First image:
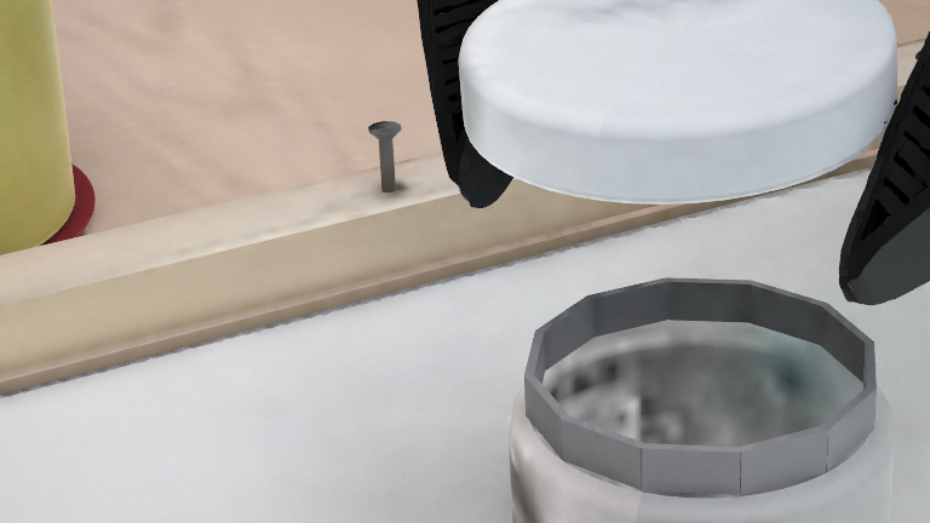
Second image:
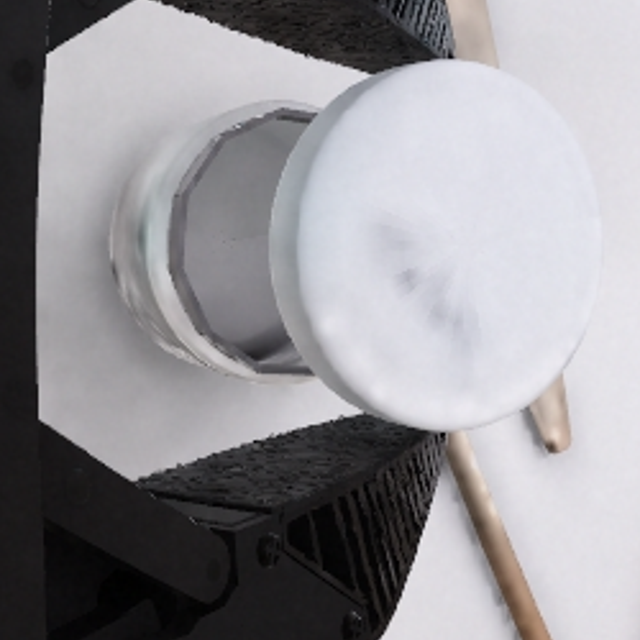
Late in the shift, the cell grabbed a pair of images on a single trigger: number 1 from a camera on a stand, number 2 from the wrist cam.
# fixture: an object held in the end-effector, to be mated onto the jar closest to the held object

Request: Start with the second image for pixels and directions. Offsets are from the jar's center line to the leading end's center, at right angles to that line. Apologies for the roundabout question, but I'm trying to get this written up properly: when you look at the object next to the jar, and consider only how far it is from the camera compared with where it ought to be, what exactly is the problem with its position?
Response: It's too far from the camera
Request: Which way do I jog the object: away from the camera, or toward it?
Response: toward
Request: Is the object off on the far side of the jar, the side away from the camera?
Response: Yes
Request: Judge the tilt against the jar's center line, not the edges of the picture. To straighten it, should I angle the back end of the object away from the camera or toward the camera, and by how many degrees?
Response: Toward the camera, 4 degrees
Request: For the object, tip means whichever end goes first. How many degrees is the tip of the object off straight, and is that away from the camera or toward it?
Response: 4°, toward the camera
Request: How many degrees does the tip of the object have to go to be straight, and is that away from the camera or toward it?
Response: 4°, away from the camera
